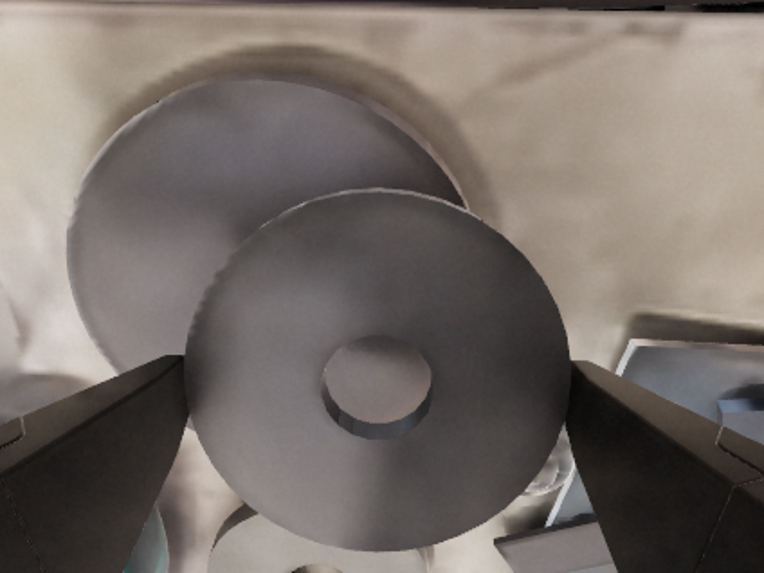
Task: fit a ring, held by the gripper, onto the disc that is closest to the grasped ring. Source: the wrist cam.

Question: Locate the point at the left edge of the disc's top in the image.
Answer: (64, 257)

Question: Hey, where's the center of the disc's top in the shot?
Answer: (278, 299)

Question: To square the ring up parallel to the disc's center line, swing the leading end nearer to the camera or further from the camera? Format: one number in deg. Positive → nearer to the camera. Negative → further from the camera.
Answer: +13.5

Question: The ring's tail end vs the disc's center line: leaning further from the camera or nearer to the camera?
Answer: Nearer

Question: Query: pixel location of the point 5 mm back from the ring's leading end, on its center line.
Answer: (377, 384)

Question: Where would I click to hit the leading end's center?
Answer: (378, 374)

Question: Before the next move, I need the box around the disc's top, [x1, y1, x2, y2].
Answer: [67, 80, 486, 454]
